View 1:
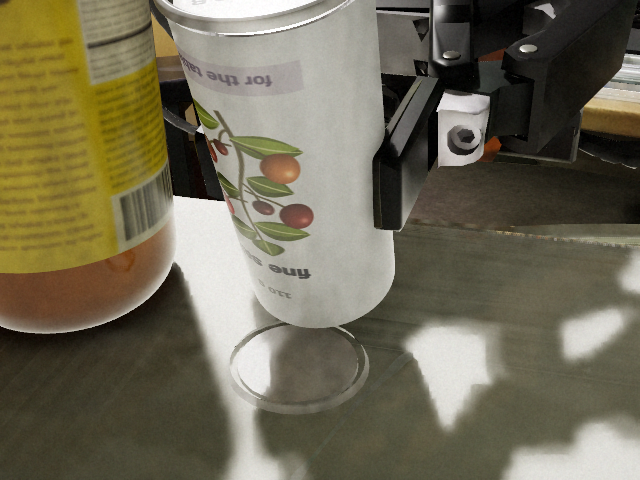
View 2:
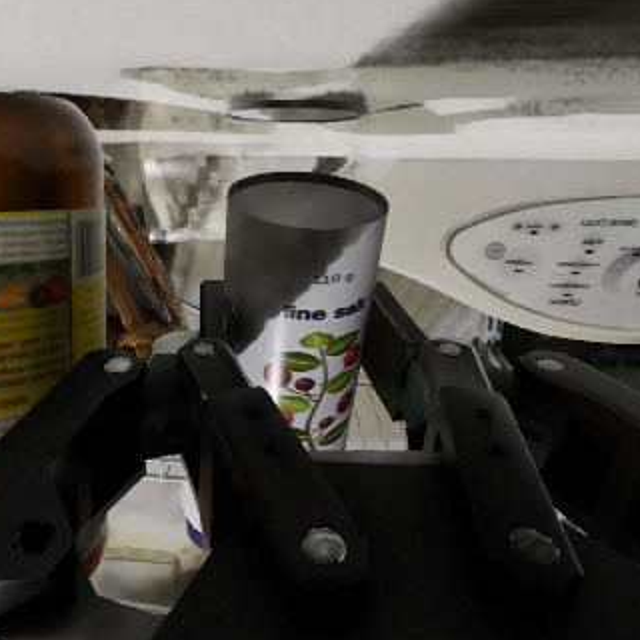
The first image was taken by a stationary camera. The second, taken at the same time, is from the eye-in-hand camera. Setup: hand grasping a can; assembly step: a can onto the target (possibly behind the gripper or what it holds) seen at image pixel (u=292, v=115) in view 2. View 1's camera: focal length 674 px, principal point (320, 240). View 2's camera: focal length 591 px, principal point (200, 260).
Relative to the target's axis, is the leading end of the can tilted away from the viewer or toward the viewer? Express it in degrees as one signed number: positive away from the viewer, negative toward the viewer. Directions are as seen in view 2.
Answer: -19
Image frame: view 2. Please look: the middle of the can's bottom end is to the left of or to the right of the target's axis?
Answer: Right
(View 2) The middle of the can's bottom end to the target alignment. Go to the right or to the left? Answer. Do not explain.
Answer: Left
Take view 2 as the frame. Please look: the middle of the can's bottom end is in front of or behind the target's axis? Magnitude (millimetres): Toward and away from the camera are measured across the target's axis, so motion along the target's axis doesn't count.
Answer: 14.0 mm in front
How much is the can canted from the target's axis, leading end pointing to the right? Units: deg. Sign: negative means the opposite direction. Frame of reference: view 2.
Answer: 3
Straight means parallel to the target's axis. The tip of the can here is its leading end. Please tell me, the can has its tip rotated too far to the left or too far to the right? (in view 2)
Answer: Too far to the right.
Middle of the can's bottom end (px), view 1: (323, 269)
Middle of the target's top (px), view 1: (297, 358)
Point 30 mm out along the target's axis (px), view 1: (294, 267)
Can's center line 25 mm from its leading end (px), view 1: (310, 206)
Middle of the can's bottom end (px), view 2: (306, 196)
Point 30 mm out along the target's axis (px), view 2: (287, 224)
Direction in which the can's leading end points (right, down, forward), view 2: [0.02, -0.89, -0.45]
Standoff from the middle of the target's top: 21.7 mm
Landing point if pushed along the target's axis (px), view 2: (310, 109)
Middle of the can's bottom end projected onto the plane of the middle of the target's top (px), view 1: (323, 331)
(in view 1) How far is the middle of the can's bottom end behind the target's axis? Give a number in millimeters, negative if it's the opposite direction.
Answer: 12.6
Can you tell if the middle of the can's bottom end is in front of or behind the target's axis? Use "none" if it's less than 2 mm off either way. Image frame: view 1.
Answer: Behind
